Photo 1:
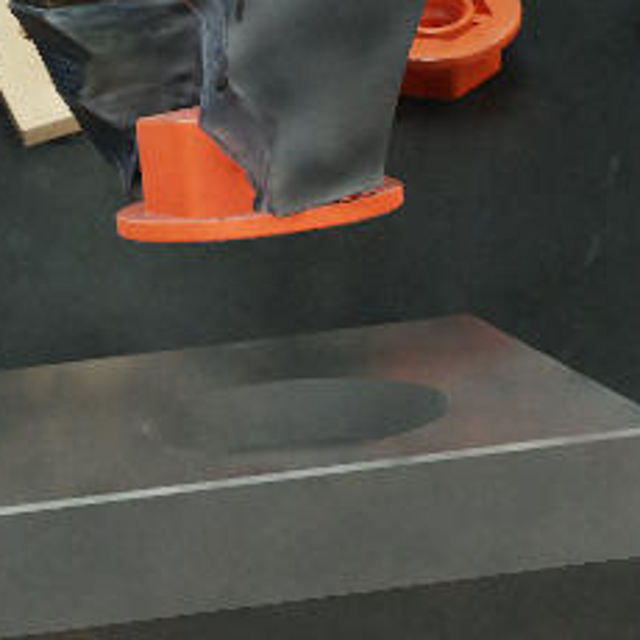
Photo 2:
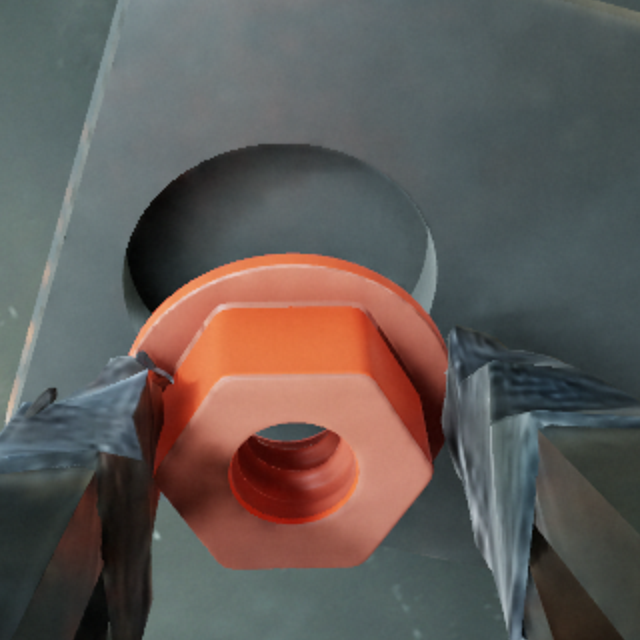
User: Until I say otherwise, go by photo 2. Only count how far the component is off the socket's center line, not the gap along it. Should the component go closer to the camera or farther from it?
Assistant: Farther
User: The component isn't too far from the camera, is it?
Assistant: No, it isn't.
